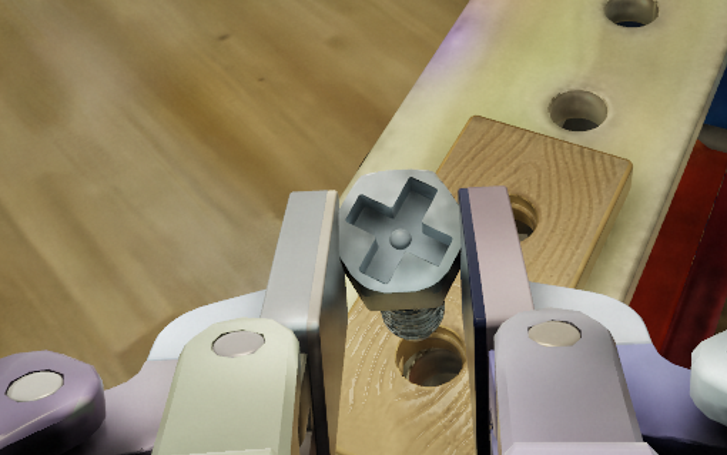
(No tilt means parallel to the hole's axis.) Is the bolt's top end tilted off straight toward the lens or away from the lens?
Toward the lens, 18 degrees.
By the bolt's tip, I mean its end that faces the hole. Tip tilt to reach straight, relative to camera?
18° toward the camera.
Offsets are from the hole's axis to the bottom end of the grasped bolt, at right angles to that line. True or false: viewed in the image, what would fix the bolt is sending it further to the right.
True
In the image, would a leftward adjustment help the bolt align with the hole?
No
